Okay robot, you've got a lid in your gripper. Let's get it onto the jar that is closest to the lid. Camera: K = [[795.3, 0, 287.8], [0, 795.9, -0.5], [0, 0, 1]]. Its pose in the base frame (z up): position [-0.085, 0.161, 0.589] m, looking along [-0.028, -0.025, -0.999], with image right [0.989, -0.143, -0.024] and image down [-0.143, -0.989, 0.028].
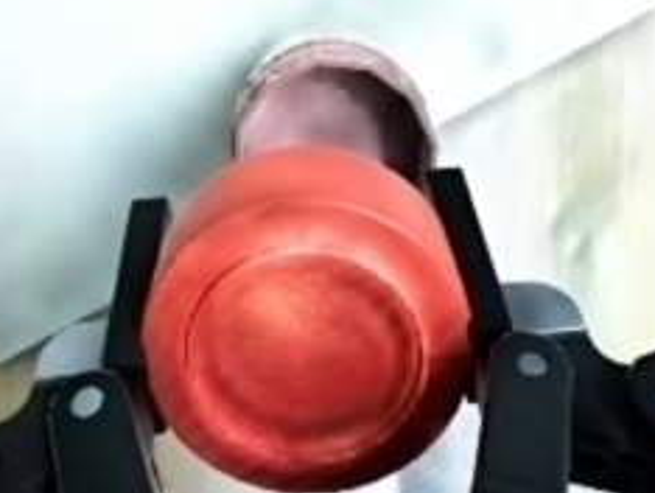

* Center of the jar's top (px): [335, 162]
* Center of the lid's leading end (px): [306, 286]
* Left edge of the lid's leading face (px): [157, 294]
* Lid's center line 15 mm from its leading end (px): [306, 336]
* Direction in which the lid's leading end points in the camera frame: [0.02, -0.19, 0.98]
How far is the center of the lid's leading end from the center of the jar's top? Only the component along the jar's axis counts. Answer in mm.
Unclear when looking along the axis: about 33 to 53 mm. A side view would help.
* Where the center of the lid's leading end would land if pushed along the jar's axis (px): [306, 221]
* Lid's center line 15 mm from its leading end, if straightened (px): [306, 322]
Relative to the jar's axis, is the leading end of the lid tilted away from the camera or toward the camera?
Toward
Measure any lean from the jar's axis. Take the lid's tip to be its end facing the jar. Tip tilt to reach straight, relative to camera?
10° away from the camera.
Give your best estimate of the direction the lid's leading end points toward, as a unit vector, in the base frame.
[0.02, 0.17, -0.99]
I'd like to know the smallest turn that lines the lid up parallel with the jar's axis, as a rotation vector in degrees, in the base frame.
[-10, 1, 0]
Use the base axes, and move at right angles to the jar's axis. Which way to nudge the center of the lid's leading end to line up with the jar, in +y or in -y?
+y
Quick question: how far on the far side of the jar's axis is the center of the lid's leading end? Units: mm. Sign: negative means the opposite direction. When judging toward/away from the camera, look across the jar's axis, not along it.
+13.4
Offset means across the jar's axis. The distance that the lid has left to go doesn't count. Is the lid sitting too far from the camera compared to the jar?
Yes
